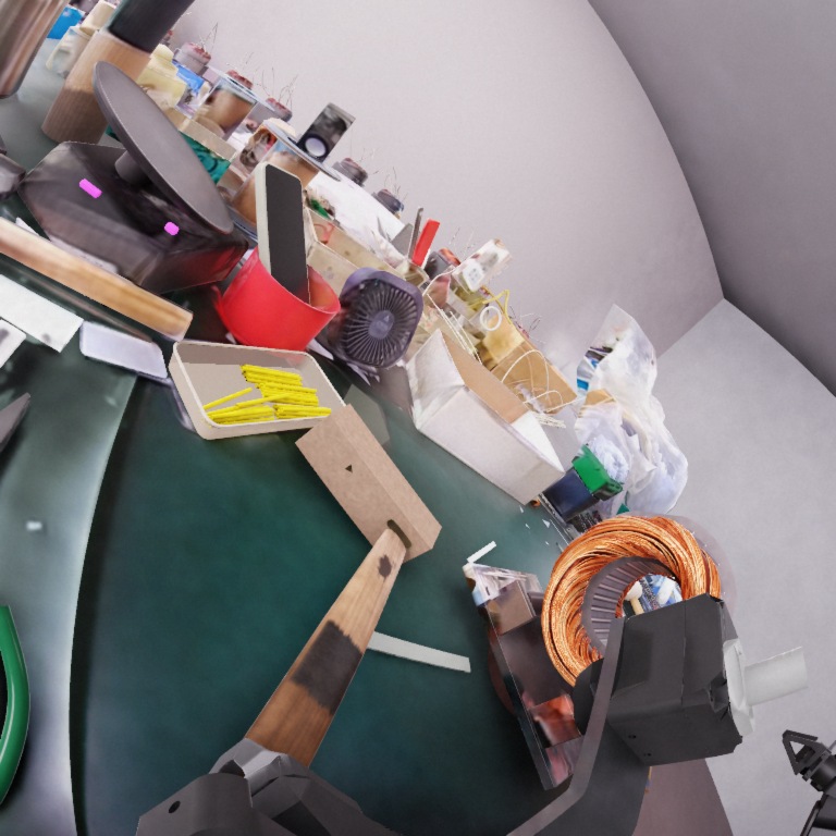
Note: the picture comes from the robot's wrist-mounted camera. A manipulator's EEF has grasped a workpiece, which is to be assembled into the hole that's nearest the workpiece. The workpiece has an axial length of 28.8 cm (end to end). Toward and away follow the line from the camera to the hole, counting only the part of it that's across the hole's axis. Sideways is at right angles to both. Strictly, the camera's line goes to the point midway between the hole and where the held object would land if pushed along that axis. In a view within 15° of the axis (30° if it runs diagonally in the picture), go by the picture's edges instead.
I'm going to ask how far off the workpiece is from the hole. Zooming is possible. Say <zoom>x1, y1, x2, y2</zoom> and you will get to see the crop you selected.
<zoom>340, 520, 450, 630</zoom>
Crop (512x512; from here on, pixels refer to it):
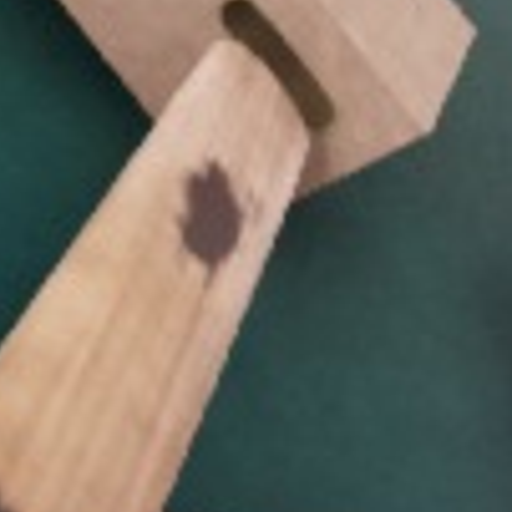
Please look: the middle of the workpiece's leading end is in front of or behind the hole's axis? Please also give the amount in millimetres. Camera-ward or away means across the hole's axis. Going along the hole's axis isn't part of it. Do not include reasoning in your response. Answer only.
behind, 0.4 mm
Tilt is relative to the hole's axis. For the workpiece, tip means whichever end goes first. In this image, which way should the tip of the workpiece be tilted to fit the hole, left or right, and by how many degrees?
Right, 2.1 degrees
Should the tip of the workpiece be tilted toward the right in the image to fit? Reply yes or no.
yes
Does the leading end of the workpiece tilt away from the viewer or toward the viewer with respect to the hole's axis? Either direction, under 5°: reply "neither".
neither
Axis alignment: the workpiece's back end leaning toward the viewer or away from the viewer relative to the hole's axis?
toward
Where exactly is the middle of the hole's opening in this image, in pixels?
(278, 64)
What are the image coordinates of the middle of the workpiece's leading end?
(270, 78)
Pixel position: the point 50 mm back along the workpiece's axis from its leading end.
(171, 262)
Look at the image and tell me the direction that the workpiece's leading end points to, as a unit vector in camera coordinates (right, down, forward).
[0.21, -0.22, 0.95]
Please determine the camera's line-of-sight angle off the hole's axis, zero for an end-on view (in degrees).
35.1°
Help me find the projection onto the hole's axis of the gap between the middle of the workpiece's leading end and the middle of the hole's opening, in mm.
3.6 mm
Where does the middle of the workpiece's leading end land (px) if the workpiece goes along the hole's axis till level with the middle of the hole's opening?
(278, 67)
